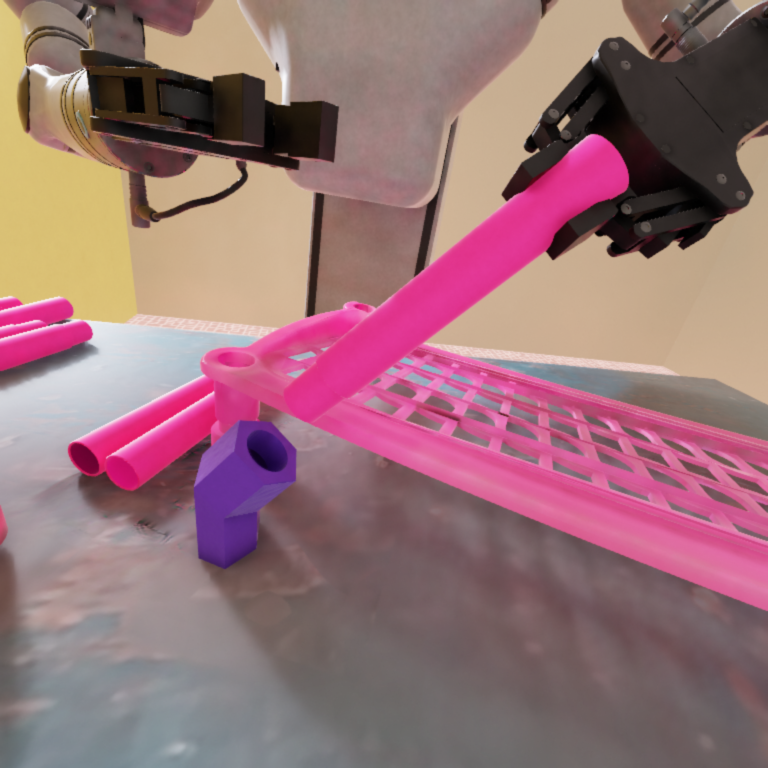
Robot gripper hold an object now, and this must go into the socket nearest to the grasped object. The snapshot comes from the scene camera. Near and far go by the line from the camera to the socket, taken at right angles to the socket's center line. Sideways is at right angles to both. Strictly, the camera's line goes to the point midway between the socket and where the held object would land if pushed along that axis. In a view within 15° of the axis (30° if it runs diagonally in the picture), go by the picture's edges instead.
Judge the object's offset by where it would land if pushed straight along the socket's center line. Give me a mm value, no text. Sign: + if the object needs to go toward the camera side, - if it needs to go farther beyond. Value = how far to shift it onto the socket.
12

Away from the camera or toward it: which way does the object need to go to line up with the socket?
toward

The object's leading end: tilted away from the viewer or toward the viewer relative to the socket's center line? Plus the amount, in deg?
Toward, 3.8°

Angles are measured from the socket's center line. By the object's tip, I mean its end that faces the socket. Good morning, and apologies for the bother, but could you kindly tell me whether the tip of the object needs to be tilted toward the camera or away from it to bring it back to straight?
Away

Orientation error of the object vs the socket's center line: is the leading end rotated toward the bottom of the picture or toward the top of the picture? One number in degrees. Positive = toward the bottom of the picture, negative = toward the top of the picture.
-3.2

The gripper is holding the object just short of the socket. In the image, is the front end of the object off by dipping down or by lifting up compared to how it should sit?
up

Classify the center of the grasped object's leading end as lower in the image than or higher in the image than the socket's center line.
Higher

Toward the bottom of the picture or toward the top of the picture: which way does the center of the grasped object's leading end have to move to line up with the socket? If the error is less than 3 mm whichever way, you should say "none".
Down

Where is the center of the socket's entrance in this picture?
(268, 450)

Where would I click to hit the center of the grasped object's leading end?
(299, 404)

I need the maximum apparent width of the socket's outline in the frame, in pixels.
49 px

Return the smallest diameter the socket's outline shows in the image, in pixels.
32 px

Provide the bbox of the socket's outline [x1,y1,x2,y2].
[246, 429, 287, 471]

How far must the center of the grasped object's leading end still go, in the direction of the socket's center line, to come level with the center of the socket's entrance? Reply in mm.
24 mm

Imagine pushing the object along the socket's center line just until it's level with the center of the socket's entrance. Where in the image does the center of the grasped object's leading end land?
(270, 430)

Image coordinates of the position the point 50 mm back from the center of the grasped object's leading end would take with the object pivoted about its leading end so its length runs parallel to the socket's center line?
(369, 342)
